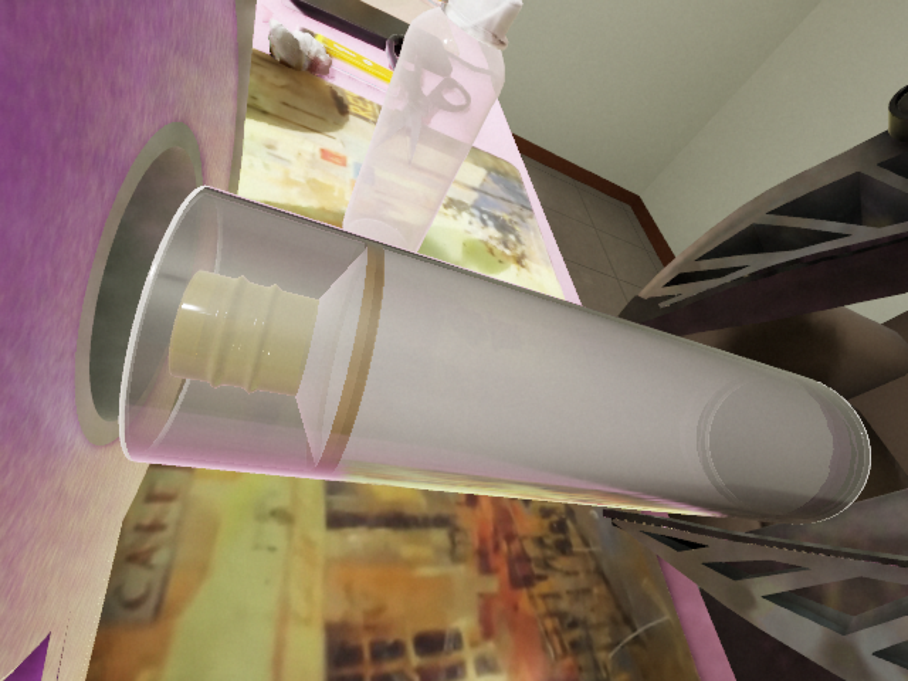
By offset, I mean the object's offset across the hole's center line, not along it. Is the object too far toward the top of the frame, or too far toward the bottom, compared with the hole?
Too far toward the bottom
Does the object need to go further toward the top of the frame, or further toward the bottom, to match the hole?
Further toward the top
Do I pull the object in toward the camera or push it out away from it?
Push it out away from the camera, 4 mm.
